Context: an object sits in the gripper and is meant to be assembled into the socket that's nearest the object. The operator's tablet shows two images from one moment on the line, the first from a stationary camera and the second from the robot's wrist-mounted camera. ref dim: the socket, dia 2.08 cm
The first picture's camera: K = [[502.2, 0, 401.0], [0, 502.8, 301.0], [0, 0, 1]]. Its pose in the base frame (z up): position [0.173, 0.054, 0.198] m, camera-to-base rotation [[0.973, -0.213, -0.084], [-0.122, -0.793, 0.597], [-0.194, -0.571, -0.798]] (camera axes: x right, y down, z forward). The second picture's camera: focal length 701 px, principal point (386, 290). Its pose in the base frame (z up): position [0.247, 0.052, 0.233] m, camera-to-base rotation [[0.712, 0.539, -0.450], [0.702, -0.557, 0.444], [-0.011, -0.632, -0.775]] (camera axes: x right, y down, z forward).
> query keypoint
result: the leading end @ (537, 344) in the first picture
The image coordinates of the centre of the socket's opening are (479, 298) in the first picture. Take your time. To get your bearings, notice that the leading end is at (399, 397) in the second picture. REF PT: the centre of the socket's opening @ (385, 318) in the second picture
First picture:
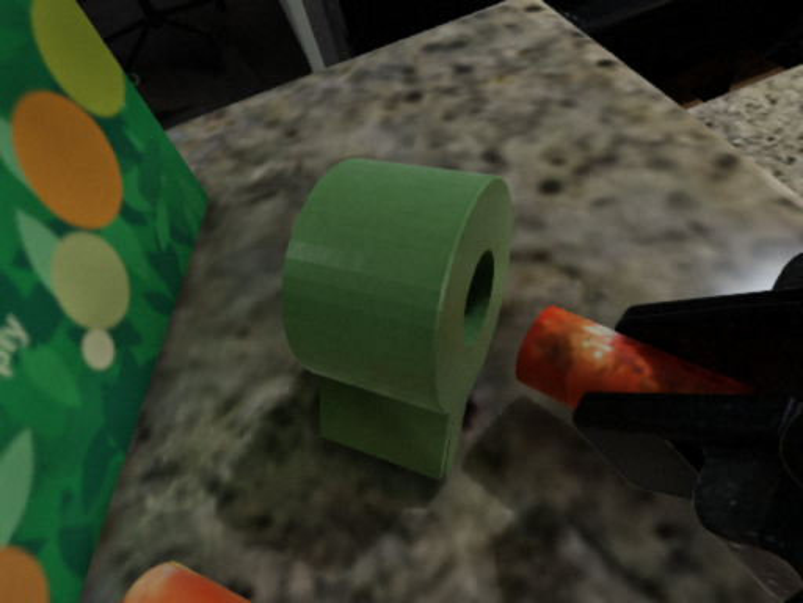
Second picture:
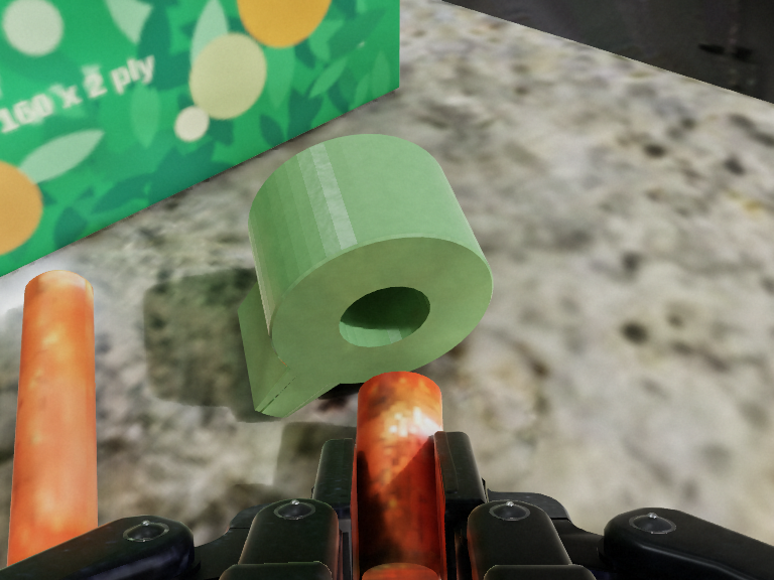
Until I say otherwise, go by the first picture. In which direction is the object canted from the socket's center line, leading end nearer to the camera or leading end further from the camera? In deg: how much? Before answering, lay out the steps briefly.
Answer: If it were straight, the object would be seen about 84° from end-on
It's seen about 71° from end-on
Its back end leans 84 - 71 = 13° nearer to the camera, so its leading end points further from the camera
Answer: 13° further
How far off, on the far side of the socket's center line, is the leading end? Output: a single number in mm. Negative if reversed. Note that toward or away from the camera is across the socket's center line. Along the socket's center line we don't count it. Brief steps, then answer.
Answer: The first picture: leading end at (537, 344), socket at (479, 298)
The second picture: leading end at (399, 397), socket at (385, 318)
Let g be the gap along the axis, d the offset away from the first picture's camera, and s the offset downward in the first picture
s ≈ 7.0 mm
In the first picture it looks 14.9 mm out along the axis: 0.97 g + 0.23 d - 0.01 s = 14.9
In the second picture it looks -2.6 mm across the axis (right is positive): 0.36 d - 0.93 s = -2.6
Solving: g = 12.9 mm, d = 10.9 mm
Answer: 10.9
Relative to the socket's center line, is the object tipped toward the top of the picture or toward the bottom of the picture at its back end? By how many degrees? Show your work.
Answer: Leading end at (537, 344)
20 mm back along its center line: (626, 385)
If it were straight, that would be at (633, 367)
The difference has a component of 17.5 px toward the bottom of the picture
At about 4.85 px/mm, that's 17.5 / 4.85 = 3.6 mm
Its back end leans asin(3.6 / 20) = 10° that way, so its leading end points toward the top of the picture
Answer: 10° down
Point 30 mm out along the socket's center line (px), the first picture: (630, 331)
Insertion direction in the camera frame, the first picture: [-0.90, -0.21, 0.37]
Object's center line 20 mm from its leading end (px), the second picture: (399, 477)
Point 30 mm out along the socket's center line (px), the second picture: (425, 436)
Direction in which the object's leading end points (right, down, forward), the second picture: [0.01, -0.71, 0.71]
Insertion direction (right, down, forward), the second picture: [-0.26, -0.75, 0.61]
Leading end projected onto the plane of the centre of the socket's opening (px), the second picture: (384, 351)
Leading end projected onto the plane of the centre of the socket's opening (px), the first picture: (483, 331)
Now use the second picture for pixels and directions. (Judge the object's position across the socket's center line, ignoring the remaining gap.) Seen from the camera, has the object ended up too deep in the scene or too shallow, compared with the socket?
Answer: Too deep
